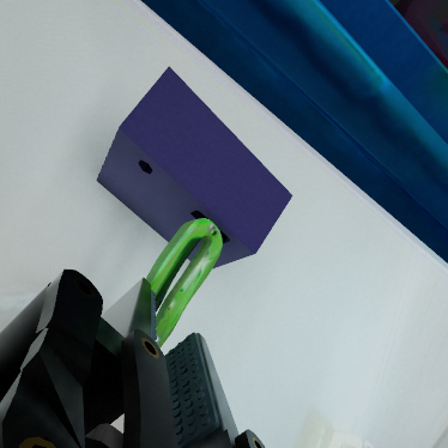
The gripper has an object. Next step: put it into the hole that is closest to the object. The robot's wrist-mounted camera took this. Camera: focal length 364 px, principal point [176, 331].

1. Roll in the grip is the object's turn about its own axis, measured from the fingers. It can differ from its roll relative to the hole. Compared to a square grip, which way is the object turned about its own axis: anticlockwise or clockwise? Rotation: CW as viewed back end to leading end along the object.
Clockwise
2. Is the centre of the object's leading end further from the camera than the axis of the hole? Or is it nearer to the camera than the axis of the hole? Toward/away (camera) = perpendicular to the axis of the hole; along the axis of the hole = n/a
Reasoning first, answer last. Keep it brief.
Leading end at [211, 225], hole at [210, 226]
Gap along the axis ≈ 6.3 mm
Pushed straight in, it lands at [218, 216]
Its miss has a component of 13.2 px nearer to the camera
Scale that way ≈ 1.04 px/mm
Offset = 13.2 / 1.04 = 12.7 mm
Answer: Nearer
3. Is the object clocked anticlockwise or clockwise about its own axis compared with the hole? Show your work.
Across its leading end, its midline runs from [204, 217] to [218, 234]
Matched to the hole, that would run from [202, 218] to [220, 233]
So it's rolled about 14° clockwise
Answer: Clockwise
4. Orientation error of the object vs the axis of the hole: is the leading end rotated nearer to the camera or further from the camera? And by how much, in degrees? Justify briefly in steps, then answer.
If it were straight, the object would be seen about 61° from end-on
It's seen about 58° from end-on
Its back end leans 61 - 58 = 3° nearer to the camera, so its leading end points further from the camera
Answer: Further, 3 degrees
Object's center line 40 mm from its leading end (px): [168, 291]
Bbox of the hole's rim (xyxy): [190, 210, 229, 243]
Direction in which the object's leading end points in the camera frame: [0.51, -0.82, 0.27]
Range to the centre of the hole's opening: 19.6 cm
